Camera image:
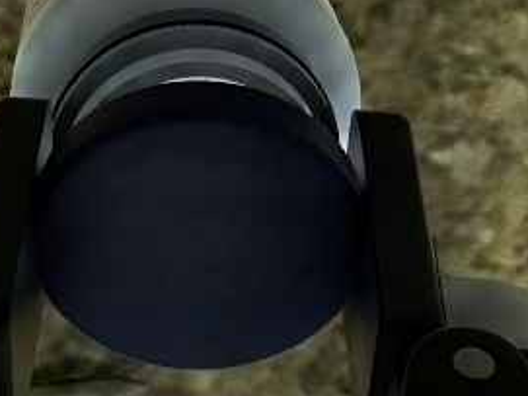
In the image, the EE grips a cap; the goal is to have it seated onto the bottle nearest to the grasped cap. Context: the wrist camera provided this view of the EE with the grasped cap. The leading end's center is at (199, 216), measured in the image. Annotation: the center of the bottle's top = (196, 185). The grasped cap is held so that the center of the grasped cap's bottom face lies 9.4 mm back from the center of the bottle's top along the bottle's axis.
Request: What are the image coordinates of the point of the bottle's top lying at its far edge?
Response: (211, 301)

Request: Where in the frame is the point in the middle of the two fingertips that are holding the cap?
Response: (199, 162)

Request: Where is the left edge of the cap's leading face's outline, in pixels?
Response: (36, 228)

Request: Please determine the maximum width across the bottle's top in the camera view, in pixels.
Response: 266

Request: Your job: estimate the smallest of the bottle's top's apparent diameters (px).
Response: 239

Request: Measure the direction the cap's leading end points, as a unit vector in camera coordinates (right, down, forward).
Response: [0.00, -0.52, 0.86]

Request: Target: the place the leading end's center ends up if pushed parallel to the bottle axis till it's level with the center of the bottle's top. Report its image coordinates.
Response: (194, 180)

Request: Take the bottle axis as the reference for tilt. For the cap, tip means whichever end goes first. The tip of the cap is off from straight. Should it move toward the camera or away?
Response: away

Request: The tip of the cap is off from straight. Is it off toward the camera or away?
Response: toward

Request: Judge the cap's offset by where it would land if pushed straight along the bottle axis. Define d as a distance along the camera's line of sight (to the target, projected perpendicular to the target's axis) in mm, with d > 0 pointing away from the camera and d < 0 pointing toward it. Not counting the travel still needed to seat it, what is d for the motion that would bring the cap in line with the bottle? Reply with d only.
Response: 0.7

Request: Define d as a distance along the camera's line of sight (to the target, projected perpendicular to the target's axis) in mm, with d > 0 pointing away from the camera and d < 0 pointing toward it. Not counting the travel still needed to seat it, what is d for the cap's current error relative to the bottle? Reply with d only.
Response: -0.7

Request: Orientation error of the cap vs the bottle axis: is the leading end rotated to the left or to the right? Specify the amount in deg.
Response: 6° right

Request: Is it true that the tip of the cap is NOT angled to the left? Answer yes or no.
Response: yes
